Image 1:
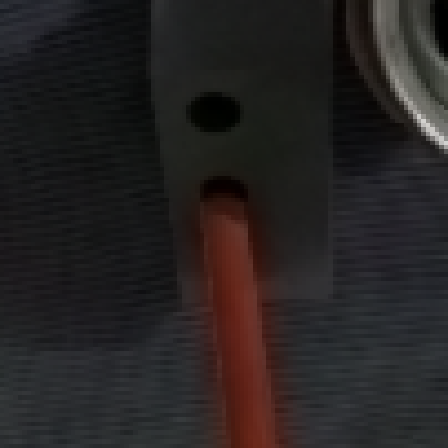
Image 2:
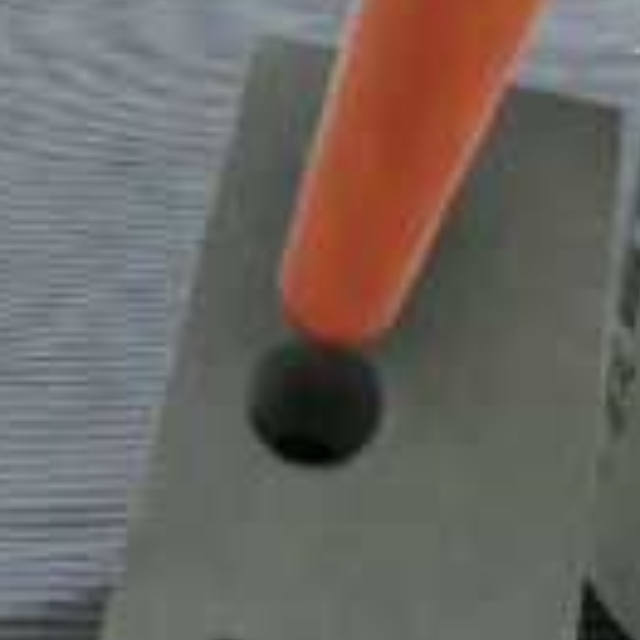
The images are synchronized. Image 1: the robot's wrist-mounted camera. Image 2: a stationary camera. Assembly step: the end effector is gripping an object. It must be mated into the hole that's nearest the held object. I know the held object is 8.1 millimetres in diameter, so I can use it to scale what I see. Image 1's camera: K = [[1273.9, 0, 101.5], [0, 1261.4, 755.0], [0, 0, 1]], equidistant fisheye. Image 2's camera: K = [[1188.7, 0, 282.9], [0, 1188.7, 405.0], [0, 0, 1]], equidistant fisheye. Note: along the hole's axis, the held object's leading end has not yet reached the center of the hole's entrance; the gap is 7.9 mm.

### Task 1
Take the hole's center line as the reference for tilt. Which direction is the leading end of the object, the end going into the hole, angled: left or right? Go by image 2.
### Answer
left
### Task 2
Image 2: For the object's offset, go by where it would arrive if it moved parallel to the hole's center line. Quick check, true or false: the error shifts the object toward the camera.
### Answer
False
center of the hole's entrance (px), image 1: (222, 194)
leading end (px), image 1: (221, 206)
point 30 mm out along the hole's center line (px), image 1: (223, 306)
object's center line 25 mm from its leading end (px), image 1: (234, 300)
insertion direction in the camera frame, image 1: [0.05, -0.93, 0.35]
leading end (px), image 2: (336, 295)
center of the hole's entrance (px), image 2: (314, 400)
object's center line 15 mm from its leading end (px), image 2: (381, 174)
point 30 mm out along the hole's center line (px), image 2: (358, 164)
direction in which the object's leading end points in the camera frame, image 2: [-0.13, 0.37, 0.92]
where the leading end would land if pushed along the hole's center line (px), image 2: (326, 345)
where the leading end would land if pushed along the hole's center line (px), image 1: (221, 178)
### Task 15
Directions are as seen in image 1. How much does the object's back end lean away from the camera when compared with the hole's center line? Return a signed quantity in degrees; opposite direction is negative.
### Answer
-1
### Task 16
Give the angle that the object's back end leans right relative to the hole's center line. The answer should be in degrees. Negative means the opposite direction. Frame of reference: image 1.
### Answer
5
